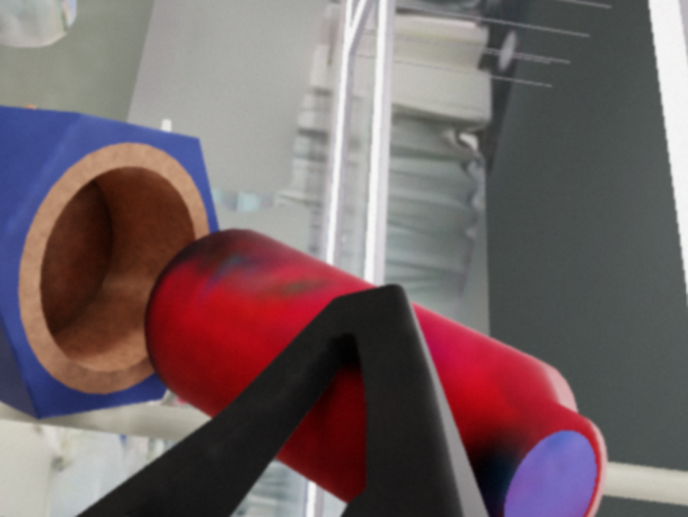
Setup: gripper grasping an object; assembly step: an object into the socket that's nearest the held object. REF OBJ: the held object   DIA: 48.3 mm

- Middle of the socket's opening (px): x=125, y=270
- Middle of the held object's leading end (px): x=222, y=315
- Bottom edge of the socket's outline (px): x=97, y=371
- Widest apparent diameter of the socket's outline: 208 px
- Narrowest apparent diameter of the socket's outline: 151 px
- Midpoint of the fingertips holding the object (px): x=417, y=371
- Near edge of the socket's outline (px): x=45, y=247
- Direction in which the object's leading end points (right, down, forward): [-0.49, -0.19, 0.85]
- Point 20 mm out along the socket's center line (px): x=183, y=285
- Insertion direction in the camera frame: [-0.77, -0.17, 0.62]
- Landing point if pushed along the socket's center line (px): x=192, y=306
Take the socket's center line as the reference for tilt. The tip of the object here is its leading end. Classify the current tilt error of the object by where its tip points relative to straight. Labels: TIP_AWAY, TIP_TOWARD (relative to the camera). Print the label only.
TIP_AWAY
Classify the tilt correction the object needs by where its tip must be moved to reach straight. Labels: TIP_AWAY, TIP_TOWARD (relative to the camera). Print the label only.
TIP_TOWARD
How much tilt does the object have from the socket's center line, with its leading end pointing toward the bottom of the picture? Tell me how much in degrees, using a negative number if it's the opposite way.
-7
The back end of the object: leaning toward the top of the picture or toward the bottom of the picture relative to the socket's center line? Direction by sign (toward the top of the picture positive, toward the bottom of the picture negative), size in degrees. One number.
-7
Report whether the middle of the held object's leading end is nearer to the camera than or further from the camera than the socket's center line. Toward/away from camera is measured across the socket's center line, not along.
Further
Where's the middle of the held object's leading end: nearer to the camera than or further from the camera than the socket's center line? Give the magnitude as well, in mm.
Further, 28.4 mm
